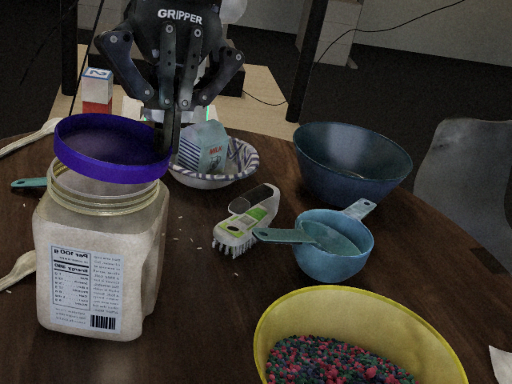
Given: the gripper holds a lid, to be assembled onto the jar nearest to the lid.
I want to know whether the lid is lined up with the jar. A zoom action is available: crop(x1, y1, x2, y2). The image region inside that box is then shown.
crop(20, 80, 210, 270)
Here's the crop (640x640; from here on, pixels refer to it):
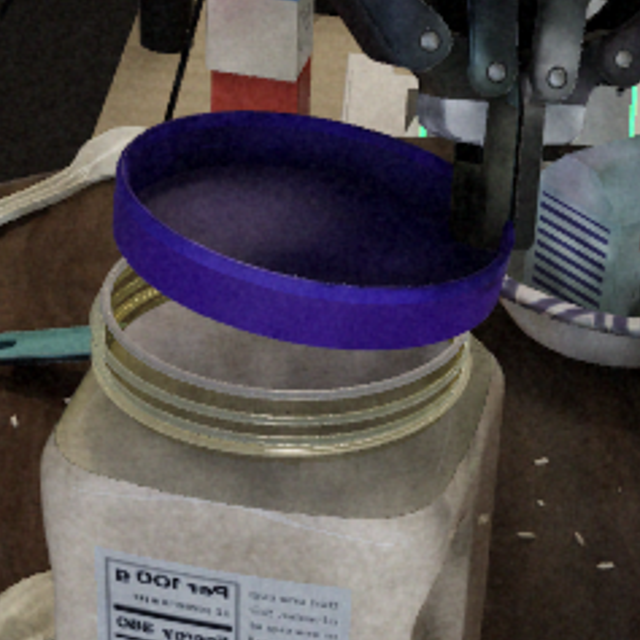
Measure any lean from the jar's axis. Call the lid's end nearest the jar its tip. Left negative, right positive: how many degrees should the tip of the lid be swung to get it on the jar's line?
6.8°
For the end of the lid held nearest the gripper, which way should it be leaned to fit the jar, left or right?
left
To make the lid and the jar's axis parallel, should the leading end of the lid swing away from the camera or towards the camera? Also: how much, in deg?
away, 1.2 degrees
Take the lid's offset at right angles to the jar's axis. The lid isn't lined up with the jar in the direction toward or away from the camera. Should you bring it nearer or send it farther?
Nearer
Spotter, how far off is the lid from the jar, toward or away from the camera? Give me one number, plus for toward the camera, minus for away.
-7.4 mm
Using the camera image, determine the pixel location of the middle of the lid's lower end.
[312, 255]
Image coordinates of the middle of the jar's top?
[291, 295]
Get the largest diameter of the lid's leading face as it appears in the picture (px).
391 px
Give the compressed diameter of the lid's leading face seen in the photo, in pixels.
171 px
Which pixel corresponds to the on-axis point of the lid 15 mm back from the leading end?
[322, 201]
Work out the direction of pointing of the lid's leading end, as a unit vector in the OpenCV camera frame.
[-0.28, 0.84, 0.46]
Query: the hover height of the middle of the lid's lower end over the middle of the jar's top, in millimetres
7.4 mm
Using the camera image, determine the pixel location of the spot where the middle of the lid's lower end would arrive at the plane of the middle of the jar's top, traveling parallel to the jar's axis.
[311, 281]
